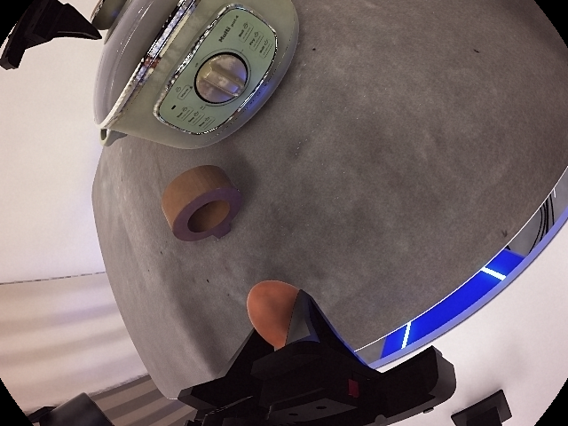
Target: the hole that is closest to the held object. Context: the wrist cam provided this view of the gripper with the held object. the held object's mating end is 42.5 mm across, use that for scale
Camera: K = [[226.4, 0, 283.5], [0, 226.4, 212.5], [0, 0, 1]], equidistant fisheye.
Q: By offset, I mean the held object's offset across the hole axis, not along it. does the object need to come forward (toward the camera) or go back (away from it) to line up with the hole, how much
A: back, 19.8 mm
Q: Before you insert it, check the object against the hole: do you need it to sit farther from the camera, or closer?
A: Farther
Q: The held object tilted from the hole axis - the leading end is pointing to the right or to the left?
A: Left
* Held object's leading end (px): (253, 286)
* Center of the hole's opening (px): (209, 217)
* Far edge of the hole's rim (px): (214, 226)
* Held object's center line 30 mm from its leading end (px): (284, 316)
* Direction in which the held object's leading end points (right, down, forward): [-0.72, -0.62, 0.30]
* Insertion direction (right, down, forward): [-0.59, -0.73, 0.34]
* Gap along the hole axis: 79.2 mm
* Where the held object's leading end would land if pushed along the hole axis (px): (202, 207)
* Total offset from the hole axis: 19.8 mm
